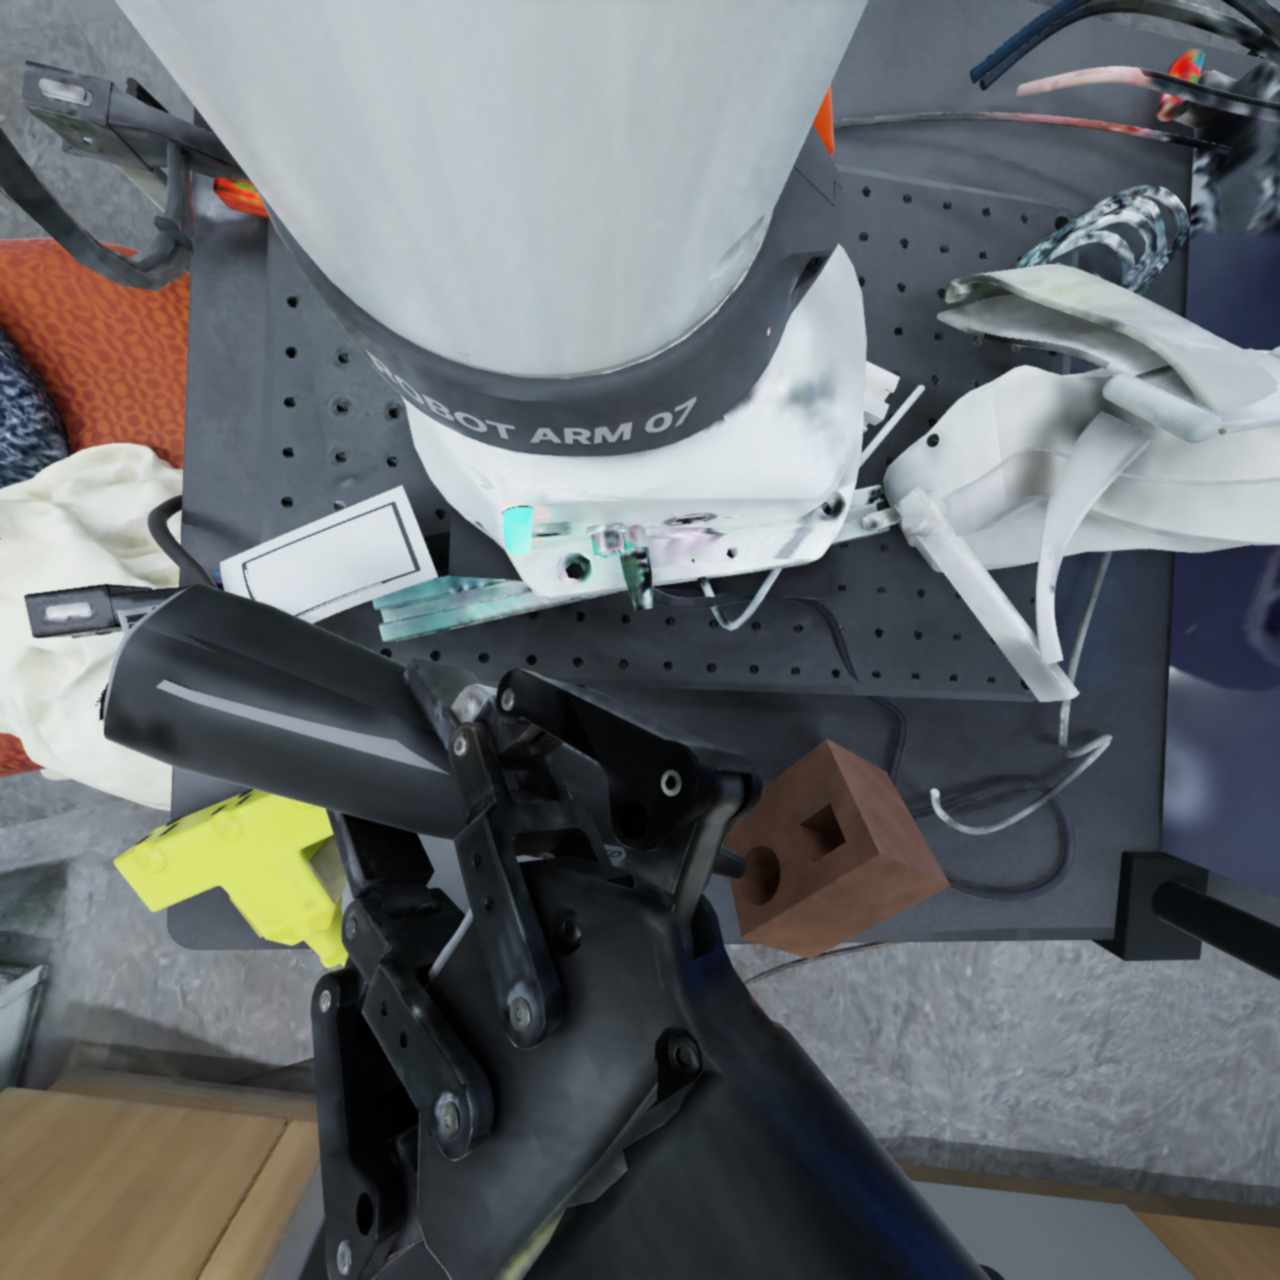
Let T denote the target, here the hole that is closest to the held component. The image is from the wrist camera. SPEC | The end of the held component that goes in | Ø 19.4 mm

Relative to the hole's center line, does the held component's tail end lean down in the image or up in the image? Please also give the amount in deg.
Down, 1°
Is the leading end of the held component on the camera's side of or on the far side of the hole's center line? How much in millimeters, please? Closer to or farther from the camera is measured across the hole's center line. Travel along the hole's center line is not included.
Camera's side, 3 mm
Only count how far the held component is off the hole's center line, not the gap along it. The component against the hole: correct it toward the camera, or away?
away
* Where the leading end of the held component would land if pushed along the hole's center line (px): (764, 876)
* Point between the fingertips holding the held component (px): (396, 733)
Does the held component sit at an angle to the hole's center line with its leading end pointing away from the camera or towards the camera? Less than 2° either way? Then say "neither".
neither
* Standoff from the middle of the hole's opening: 16 mm
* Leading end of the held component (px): (737, 866)
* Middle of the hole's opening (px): (759, 874)
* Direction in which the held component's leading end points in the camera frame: [0.81, 0.43, 0.39]
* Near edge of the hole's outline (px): (779, 882)
